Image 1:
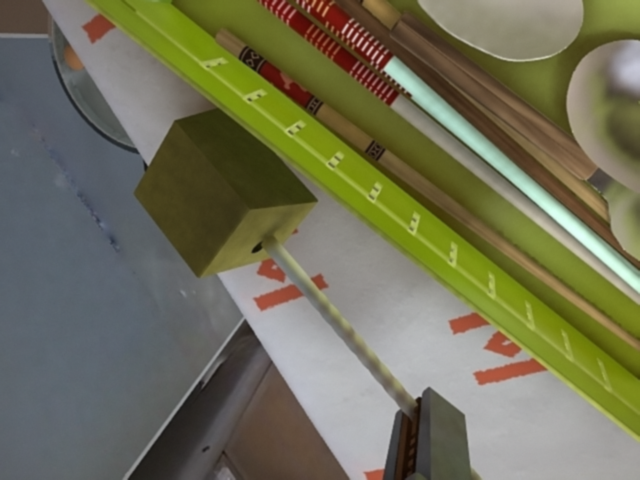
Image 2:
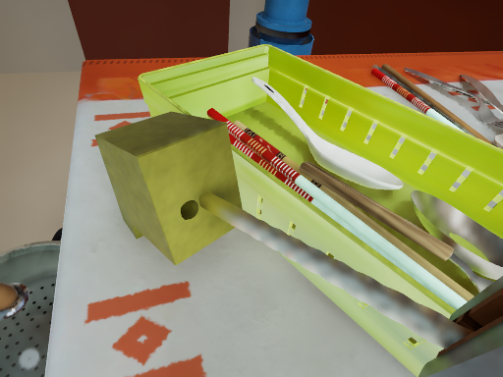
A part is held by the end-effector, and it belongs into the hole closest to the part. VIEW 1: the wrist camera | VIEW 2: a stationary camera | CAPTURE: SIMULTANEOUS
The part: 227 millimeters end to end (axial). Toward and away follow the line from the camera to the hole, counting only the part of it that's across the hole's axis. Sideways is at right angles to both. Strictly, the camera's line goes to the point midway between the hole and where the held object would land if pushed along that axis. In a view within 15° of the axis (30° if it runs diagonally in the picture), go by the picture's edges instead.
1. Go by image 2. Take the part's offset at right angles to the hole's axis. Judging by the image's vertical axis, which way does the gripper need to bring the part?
Down

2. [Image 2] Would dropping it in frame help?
Yes

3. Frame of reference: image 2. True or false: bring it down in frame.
True

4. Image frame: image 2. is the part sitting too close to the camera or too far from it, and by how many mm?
too far from the camera, 2.0 mm
